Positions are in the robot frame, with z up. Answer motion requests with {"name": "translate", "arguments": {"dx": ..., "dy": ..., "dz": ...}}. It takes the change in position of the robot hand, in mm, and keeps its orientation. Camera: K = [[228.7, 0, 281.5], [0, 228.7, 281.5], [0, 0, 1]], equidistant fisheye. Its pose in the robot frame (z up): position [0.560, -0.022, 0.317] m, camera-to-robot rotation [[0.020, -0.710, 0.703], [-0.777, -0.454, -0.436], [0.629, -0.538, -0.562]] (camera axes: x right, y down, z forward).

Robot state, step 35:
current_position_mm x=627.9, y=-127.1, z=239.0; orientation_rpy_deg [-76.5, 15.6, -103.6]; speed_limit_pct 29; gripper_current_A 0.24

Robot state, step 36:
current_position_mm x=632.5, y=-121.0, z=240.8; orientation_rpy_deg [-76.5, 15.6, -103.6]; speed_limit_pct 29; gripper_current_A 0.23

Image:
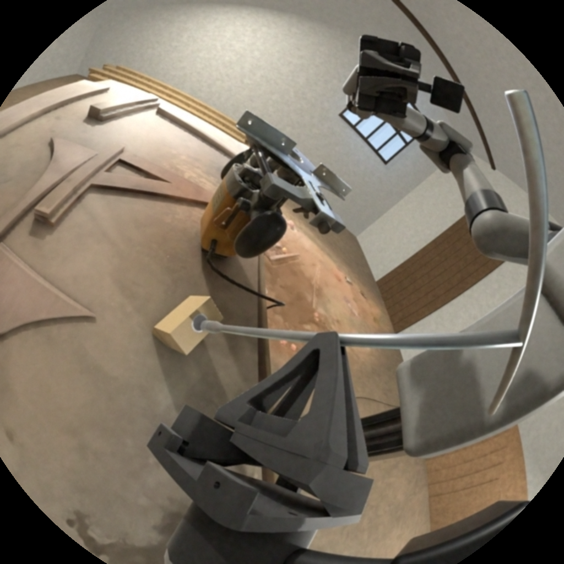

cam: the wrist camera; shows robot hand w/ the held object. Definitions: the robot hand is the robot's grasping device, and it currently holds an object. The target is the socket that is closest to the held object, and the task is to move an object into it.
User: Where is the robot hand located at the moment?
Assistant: x=632.5, y=-121.0, z=240.8
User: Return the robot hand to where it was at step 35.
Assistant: {"name": "translate", "arguments": {"dx": -4.6, "dy": -6.1, "dz": -1.8}}
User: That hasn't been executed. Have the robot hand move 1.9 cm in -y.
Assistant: {"name": "translate", "arguments": {"dx": 0.0, "dy": -19.0, "dz": 0.0}}
